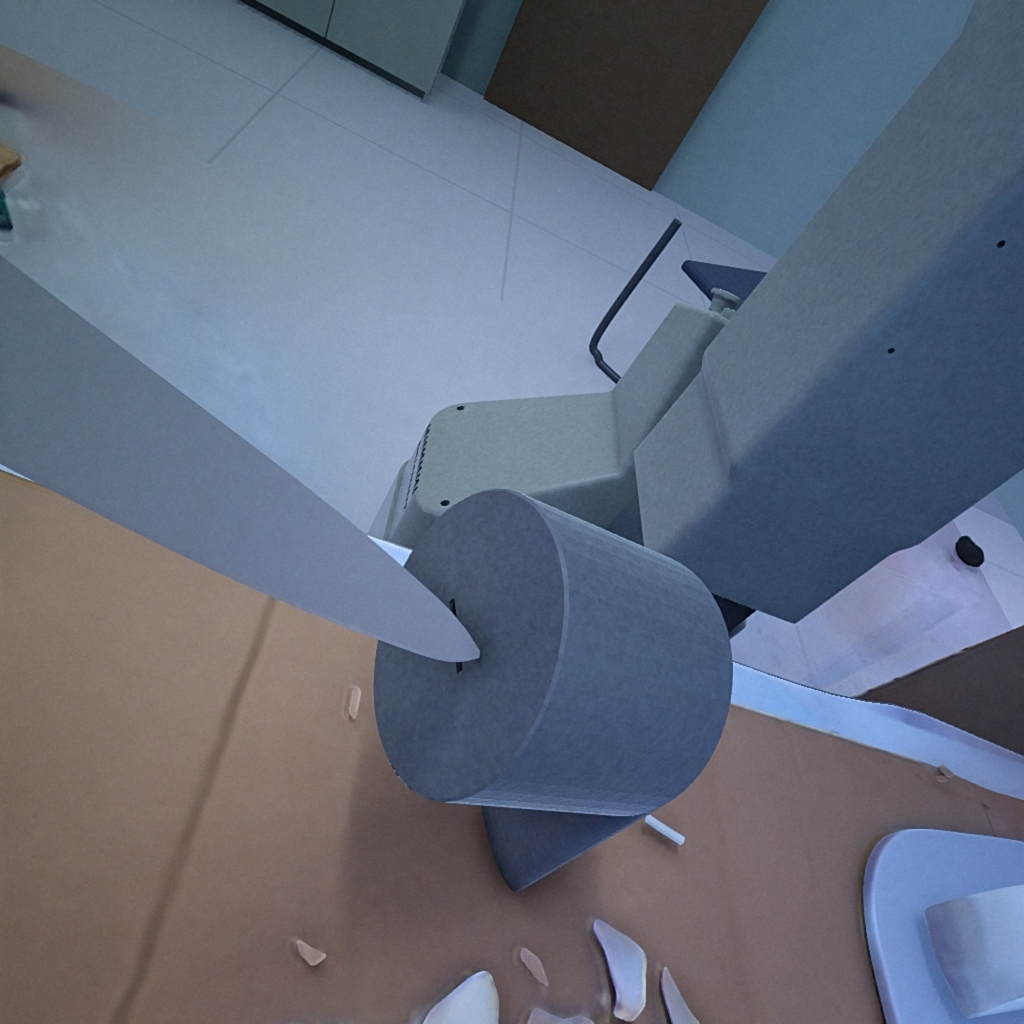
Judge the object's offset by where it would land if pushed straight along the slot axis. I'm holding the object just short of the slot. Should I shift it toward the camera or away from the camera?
I should shift it away from the camera.
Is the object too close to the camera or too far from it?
Too close
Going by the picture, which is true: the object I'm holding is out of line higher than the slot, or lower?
lower
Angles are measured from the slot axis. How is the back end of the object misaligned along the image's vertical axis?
Tilted up
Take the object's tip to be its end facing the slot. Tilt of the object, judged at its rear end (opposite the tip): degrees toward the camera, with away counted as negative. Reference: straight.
18°
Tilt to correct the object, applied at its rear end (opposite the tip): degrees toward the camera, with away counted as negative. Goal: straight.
-18°
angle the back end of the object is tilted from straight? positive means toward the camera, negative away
+18°
